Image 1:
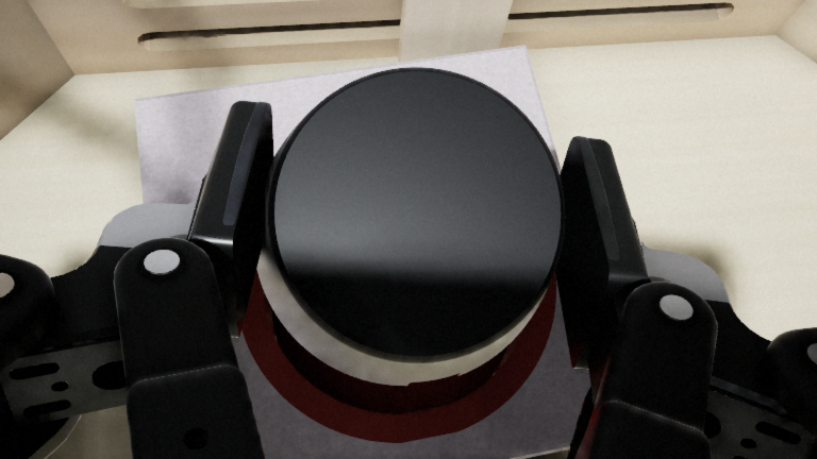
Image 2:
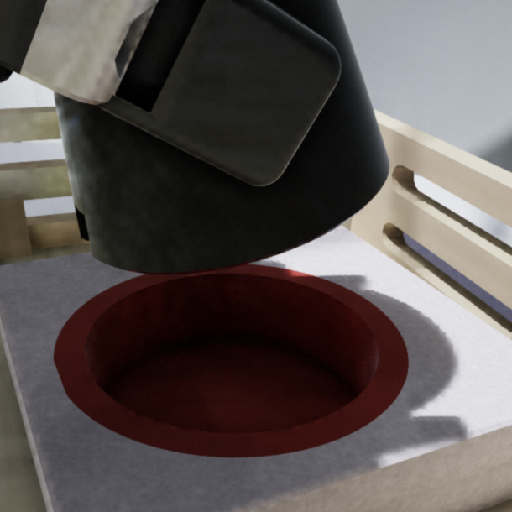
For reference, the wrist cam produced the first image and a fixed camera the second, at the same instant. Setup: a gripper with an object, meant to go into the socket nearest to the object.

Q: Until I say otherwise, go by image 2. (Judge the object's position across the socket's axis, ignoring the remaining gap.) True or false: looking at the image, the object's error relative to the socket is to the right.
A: False
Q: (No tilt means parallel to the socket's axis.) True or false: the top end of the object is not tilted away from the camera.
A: True
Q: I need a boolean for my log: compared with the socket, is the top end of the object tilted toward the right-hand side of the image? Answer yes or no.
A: no
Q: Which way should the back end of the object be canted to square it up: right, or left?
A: It should be canted right.
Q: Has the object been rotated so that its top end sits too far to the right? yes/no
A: no
